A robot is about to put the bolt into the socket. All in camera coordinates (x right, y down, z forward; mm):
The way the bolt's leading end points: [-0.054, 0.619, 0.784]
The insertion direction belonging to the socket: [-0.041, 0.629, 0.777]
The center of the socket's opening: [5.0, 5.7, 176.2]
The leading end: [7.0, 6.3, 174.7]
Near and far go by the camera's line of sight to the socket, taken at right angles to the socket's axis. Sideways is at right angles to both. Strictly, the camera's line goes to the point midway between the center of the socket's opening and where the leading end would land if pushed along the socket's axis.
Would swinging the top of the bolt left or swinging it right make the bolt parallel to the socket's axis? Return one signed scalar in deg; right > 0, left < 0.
-1
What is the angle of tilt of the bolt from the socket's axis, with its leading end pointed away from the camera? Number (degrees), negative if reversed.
1
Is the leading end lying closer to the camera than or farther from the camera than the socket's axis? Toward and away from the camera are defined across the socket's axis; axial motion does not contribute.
closer
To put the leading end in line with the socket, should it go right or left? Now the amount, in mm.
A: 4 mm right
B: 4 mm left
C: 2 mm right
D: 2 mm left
D
